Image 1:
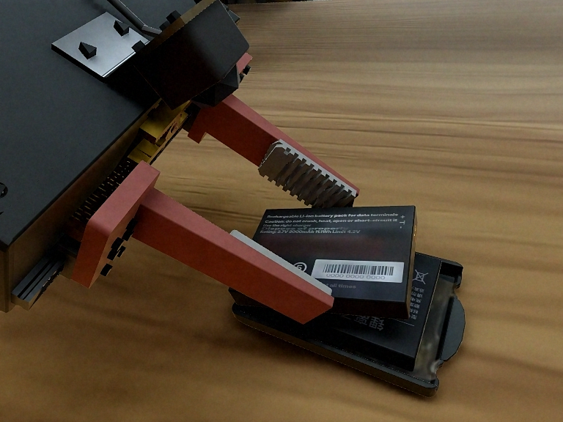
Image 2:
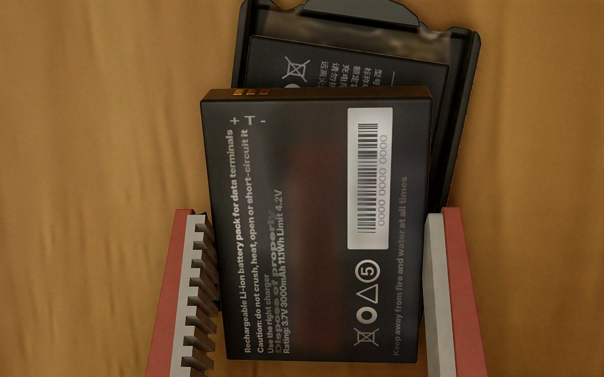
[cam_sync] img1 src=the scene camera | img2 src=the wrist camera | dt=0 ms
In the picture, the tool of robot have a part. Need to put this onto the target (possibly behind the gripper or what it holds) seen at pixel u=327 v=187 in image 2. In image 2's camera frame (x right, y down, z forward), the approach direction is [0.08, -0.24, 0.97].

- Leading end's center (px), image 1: (328, 263)
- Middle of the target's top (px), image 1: (345, 279)
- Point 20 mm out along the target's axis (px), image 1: (344, 247)
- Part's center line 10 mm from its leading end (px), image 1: (322, 247)
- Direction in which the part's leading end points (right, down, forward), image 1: [0.30, 0.74, 0.61]
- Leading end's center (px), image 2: (319, 223)
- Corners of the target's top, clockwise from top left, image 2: (248, 33), (452, 63), (398, 327), (216, 296)
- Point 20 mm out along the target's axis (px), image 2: (323, 209)
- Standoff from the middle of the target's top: 6.4 mm
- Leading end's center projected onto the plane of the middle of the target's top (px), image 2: (321, 216)
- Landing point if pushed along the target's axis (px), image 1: (328, 273)
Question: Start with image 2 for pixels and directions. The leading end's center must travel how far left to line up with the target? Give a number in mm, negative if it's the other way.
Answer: -0.4
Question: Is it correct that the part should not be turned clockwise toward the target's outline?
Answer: No
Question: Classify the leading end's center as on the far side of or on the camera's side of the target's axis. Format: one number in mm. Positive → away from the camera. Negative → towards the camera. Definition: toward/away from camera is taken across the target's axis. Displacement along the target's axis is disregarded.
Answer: 7.8
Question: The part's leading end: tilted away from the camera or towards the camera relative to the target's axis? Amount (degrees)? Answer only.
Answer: Towards, 10°
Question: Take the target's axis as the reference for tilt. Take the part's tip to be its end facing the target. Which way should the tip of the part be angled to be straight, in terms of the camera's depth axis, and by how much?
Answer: Away from the camera, 10°
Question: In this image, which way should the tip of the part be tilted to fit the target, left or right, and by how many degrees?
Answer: Right, 2 degrees
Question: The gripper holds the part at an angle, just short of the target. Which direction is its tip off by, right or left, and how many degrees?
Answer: Left, 2 degrees
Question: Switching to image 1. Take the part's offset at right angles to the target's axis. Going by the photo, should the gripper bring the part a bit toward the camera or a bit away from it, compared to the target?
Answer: A bit toward the camera, 3.4 mm.
